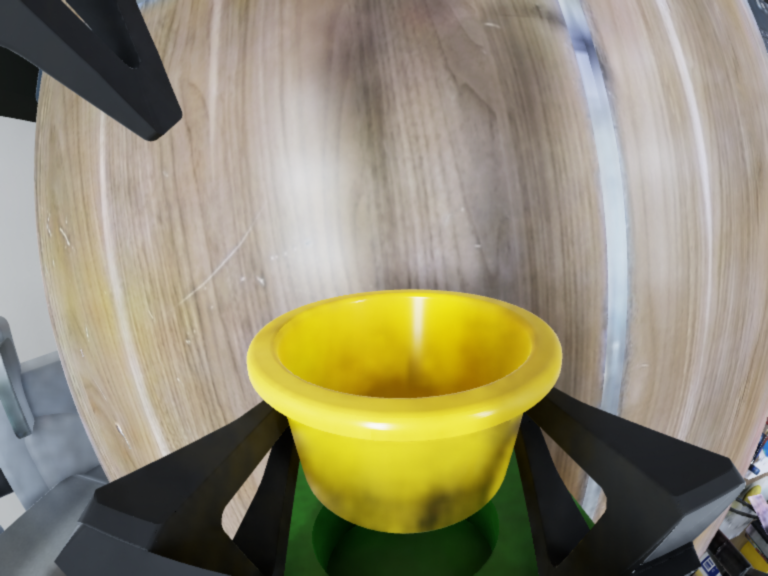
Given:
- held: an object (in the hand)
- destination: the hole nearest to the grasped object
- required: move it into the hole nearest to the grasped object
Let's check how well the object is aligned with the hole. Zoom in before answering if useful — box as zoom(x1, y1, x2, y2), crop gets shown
zoom(210, 146, 640, 576)
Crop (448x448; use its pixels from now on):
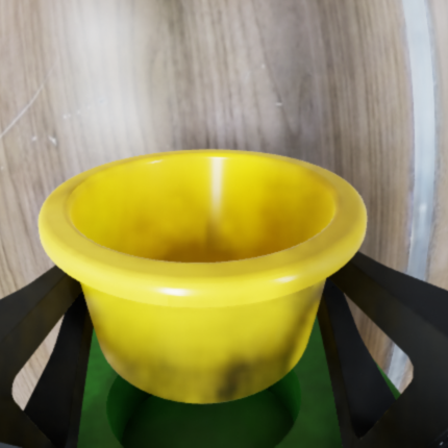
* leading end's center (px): (203, 324)
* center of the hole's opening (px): (202, 393)
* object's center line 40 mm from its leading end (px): (202, 214)
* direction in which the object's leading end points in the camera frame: [0.04, 0.97, 0.25]

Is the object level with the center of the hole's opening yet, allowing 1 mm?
no
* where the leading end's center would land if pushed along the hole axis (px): (211, 394)

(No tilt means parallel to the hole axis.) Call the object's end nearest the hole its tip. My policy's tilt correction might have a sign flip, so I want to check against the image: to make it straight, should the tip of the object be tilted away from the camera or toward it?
The tip should be tilted toward the camera.

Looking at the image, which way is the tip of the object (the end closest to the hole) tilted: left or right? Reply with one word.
left

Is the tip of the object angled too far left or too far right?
Too far left

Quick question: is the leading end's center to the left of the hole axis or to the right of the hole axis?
right

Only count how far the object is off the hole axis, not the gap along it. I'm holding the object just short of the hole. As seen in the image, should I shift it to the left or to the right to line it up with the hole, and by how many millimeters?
To the left, 3 mm
